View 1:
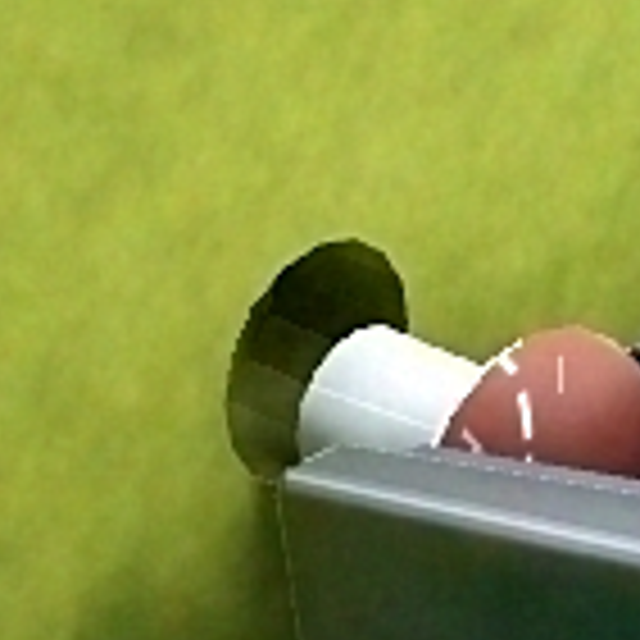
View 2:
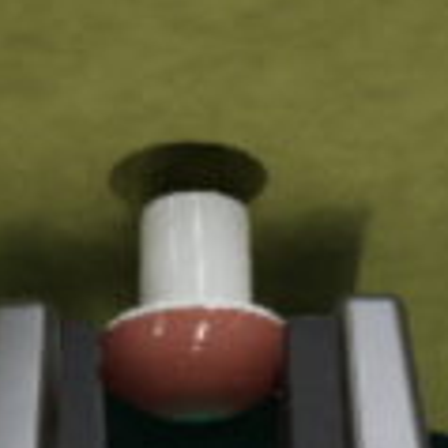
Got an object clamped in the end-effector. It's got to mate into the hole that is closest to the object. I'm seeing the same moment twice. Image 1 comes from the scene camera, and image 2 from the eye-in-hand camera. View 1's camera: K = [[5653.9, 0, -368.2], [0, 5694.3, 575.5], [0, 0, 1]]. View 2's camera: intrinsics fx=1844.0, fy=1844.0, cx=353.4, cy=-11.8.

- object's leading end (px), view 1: [358, 409]
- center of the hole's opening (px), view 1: [317, 363]
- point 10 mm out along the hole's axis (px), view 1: [507, 446]
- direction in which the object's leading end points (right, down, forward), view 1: [-0.63, -0.33, 0.70]
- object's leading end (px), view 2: [195, 216]
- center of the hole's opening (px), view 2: [188, 180]
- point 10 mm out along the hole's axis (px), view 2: [189, 327]
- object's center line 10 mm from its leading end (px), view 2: [196, 365]
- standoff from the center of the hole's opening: 1.8 mm
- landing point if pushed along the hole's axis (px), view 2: [194, 191]
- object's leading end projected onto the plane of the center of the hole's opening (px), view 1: [324, 394]
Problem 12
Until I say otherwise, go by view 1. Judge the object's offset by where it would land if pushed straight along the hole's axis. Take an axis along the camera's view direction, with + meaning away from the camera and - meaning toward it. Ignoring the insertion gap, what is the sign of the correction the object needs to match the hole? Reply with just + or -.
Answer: -
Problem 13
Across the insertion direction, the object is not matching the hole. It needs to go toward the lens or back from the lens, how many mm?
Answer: Toward the lens, 1.2 mm.
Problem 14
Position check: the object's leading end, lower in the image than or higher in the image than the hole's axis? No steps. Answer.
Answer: lower
